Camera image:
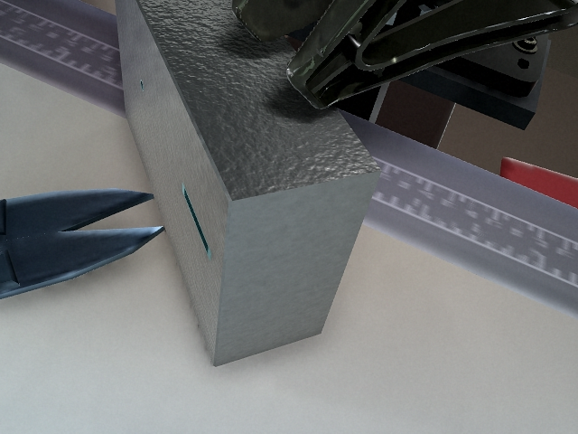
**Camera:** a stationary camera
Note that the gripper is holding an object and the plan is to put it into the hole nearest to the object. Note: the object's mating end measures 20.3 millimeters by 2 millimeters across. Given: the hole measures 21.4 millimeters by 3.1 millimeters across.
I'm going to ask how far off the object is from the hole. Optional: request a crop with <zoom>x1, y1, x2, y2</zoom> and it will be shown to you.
<zoom>0, 70, 330, 400</zoom>
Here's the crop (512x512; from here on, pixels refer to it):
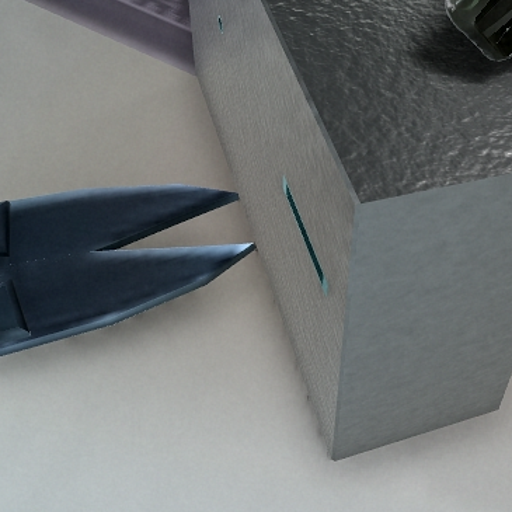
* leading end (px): [246, 220]
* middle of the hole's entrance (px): [304, 233]
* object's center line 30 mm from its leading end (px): [37, 267]
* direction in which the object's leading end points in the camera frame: [0.91, -0.23, 0.34]
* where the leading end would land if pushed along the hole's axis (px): [310, 208]
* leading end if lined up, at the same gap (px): [243, 245]
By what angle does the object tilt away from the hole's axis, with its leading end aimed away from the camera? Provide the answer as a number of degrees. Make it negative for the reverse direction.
-1
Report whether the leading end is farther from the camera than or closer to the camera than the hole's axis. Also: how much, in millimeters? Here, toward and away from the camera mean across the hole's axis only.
closer, 9.0 mm
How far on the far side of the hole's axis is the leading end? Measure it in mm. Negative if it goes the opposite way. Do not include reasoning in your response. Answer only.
-9.0
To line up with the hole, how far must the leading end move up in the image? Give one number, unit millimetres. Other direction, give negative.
-3.8
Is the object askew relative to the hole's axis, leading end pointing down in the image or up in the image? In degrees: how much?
up, 1°
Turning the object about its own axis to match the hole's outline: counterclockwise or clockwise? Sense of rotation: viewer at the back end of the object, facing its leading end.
counterclockwise
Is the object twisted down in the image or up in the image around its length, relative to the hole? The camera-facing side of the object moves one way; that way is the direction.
down
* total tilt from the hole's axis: 2°
